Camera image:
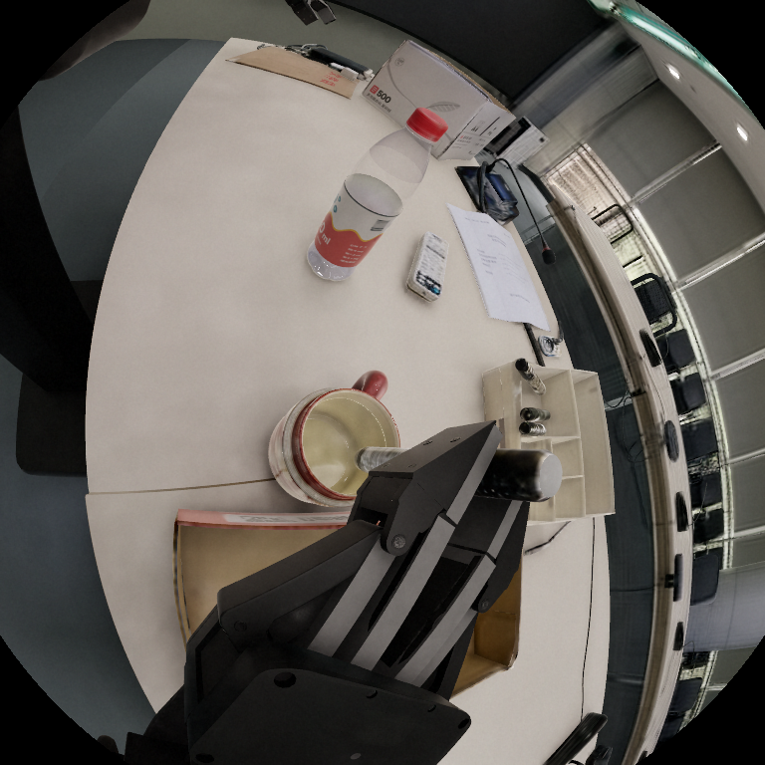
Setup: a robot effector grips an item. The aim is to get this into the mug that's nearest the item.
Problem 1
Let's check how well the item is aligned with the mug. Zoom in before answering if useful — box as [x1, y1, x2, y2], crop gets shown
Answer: [250, 390, 500, 640]
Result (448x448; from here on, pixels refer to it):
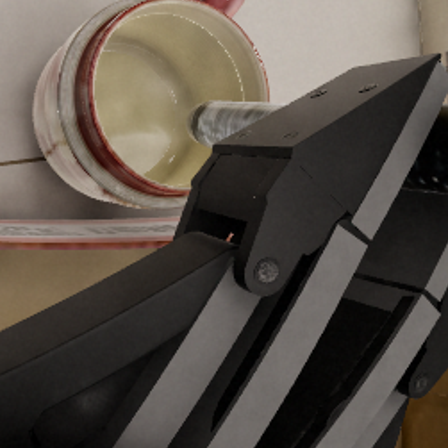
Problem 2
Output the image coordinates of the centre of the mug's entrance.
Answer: (186, 92)
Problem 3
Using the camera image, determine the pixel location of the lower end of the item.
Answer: (203, 122)
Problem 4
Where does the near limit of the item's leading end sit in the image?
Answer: (185, 128)
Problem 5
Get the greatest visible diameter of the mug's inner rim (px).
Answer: 188 px
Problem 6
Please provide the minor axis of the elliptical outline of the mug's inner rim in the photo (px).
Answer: 168 px
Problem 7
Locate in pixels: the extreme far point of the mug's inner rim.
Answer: (262, 70)
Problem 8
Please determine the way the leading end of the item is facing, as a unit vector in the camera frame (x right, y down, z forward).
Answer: [-0.44, 0.17, 0.88]
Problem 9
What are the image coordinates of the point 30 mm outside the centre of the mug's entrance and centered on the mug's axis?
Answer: (222, 79)
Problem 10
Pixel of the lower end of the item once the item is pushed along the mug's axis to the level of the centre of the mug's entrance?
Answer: (200, 123)
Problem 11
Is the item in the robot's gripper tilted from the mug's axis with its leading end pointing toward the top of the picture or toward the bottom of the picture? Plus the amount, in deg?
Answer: Up, 8°
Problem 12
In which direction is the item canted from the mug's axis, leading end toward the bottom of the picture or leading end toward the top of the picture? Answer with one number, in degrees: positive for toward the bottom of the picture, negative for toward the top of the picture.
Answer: -8
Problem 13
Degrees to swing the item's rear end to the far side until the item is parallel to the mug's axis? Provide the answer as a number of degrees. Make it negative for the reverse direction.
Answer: 6
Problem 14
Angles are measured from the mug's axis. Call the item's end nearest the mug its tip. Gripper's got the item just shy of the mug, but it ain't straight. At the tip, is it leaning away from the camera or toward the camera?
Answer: Away
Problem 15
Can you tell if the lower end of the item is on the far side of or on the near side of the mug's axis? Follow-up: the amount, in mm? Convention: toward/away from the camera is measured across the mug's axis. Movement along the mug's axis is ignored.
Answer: Far side, 2 mm
